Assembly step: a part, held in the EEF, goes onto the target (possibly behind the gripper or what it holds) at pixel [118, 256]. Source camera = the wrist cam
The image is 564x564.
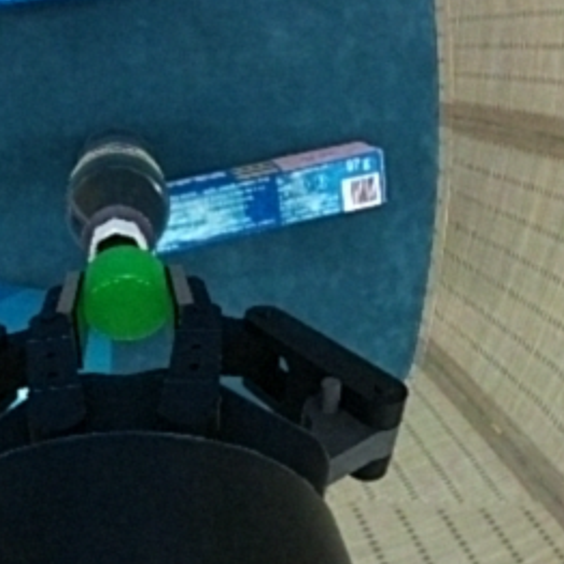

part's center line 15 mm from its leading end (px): x=126, y=304
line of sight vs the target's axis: 20°
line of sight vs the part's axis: 38°
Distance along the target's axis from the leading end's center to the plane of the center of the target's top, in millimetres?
Unclear at this size: roughly 6 to 29 mm. A closer look would help.
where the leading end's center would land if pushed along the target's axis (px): x=124, y=256
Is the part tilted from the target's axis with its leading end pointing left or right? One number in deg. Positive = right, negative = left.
0
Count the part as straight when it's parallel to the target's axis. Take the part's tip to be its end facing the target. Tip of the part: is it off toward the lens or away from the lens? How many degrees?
Toward the lens, 15°
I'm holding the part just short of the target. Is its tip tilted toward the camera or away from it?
Toward the camera.
